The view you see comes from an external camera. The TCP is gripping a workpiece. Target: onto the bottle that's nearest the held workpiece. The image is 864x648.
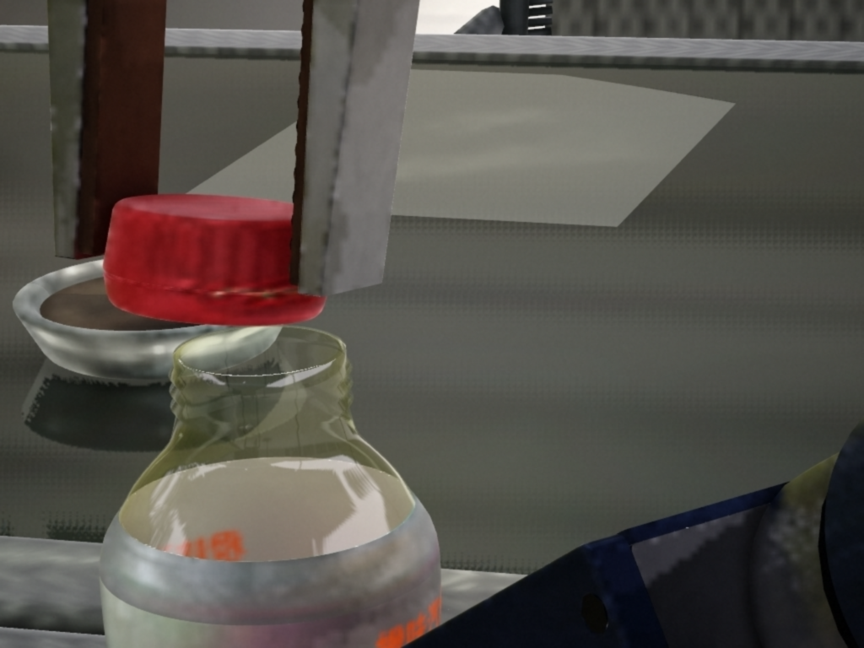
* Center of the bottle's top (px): (259, 350)
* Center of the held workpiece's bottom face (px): (215, 309)
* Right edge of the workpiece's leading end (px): (322, 315)
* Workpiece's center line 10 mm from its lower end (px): (218, 252)
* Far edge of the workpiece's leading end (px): (213, 292)
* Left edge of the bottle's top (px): (171, 354)
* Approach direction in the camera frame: [0.03, 0.96, 0.29]
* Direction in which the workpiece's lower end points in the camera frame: [-0.07, 0.99, 0.16]
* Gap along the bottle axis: 5 mm
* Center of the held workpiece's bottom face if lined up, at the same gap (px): (257, 321)
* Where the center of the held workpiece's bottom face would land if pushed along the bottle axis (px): (216, 337)

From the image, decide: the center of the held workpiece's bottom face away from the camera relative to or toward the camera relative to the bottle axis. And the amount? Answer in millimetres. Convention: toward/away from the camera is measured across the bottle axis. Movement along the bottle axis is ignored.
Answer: Away, 8 mm

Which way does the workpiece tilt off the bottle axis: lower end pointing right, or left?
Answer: Left

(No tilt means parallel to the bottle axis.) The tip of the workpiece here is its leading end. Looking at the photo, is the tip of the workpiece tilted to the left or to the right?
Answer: To the left.

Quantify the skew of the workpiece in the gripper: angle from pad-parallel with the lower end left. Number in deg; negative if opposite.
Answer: 0

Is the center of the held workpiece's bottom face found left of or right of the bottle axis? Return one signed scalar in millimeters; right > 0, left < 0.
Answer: -7

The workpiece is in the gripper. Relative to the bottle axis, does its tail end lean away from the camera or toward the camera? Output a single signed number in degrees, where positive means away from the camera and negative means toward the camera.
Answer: +8

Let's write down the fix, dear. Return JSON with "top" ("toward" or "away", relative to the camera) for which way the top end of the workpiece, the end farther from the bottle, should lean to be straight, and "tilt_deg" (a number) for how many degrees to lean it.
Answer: {"top": "toward", "tilt_deg": 8}
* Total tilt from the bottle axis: 10 degrees
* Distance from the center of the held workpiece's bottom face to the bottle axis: 11 mm
